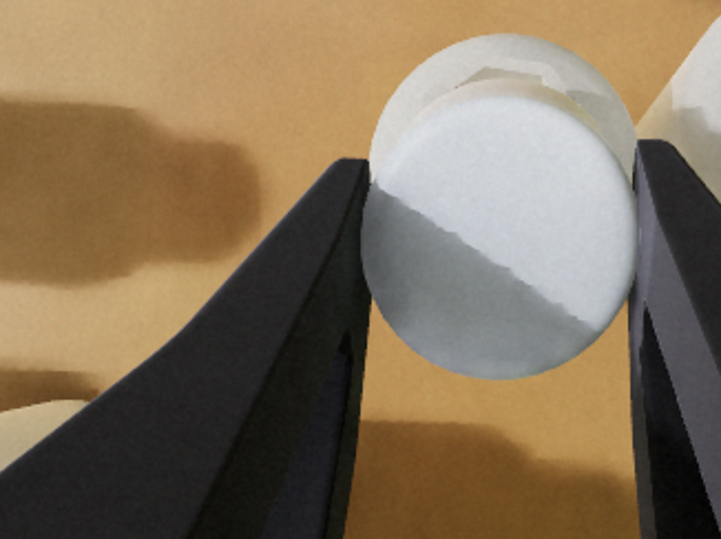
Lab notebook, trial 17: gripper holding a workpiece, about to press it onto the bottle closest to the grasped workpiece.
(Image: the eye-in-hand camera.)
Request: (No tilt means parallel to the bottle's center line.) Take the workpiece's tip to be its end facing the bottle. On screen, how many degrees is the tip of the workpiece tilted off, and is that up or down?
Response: 13°, up
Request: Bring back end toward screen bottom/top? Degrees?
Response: Toward screen top, 13°
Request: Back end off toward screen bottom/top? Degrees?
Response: Toward screen bottom, 13°
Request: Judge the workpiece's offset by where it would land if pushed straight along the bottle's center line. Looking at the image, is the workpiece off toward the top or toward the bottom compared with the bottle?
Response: It's off toward the bottom of the image.
